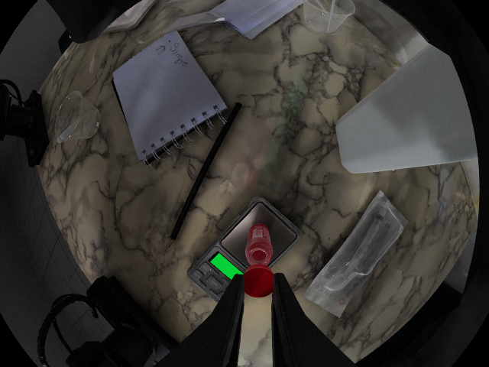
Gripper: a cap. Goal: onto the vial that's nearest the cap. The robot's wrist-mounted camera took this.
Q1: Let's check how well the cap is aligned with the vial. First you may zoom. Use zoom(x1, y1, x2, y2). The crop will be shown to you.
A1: zoom(210, 200, 310, 300)
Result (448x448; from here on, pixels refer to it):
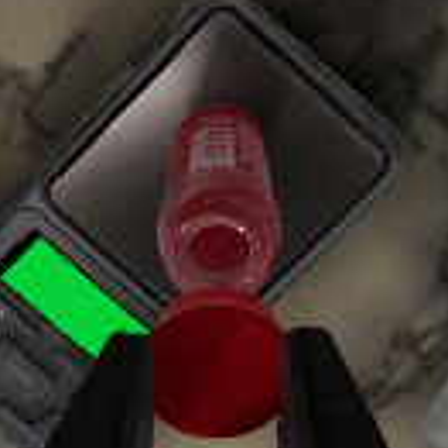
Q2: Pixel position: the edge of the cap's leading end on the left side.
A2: [153, 342]
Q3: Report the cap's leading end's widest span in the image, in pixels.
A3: 129 px
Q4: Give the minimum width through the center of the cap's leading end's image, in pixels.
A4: 111 px
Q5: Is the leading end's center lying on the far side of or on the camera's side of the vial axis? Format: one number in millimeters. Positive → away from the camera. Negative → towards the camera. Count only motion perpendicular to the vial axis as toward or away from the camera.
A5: 5
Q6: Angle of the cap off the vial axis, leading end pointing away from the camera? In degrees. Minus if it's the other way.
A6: 1
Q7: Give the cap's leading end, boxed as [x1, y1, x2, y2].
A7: [153, 285, 281, 396]
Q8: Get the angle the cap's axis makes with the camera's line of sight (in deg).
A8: 27 degrees
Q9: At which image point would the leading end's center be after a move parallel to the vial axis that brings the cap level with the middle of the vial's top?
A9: [218, 287]
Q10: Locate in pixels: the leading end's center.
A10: [217, 342]
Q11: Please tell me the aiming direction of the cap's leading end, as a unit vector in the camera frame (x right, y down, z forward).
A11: [0.08, 0.02, 1.00]
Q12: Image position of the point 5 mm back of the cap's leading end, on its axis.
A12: [217, 361]
